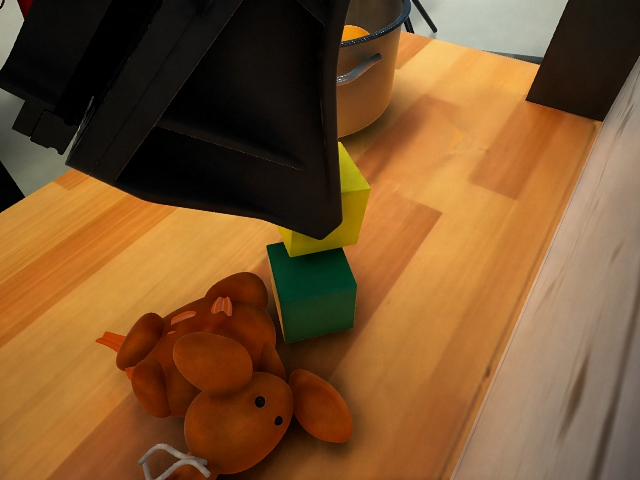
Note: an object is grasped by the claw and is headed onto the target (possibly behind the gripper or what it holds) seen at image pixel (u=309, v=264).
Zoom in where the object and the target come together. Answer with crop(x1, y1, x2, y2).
crop(210, 90, 460, 340)
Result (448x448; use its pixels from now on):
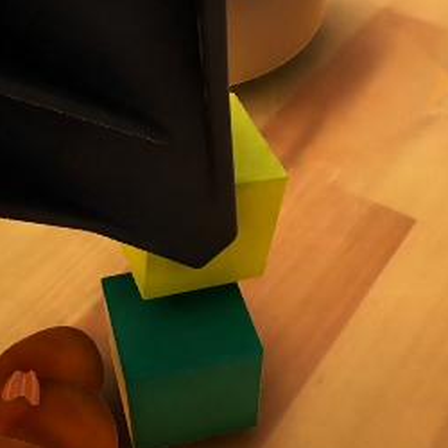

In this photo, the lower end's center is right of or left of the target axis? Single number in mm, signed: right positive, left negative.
1.3

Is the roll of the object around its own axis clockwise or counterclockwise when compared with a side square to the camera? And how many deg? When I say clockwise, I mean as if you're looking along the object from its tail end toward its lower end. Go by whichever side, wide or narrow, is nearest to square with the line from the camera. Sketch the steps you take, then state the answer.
Across its lower end, its midline runs from (122,253) to (239,232)
Square to the camera, that would run from (120,233) to (244,251)
So it's rolled about 25° counterclockwise
Final answer: Counterclockwise, 25°

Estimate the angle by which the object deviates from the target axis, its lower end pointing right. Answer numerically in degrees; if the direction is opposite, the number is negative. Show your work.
Lower end at (182,242)
10 mm back along its center line: (187,210)
If it were straight, that would be at (181,210)
The difference has a component of 5.6 px right
At about 4.58 px/mm, that's 5.6 / 4.58 = 1.2 mm
Its tail end leans asin(1.2 / 10) = 7° that way, so its lower end points left
Final answer: -7

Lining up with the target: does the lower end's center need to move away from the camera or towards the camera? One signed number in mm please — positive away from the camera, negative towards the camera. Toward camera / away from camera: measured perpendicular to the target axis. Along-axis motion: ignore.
-18.0

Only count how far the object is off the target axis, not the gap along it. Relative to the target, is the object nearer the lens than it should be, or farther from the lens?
Farther

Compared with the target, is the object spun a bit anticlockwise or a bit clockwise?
anticlockwise

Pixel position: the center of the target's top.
(179,312)

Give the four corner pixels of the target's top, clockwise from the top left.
(99,276), (226,251), (265,351), (124,382)

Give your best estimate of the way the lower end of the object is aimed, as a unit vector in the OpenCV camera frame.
[-0.11, 0.68, 0.72]

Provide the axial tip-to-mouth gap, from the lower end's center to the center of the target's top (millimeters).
3.1 mm

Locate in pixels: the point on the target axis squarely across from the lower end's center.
(178,303)

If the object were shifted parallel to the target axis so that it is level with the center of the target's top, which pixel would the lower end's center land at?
(182,252)

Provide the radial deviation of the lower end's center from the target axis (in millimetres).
18.0 mm
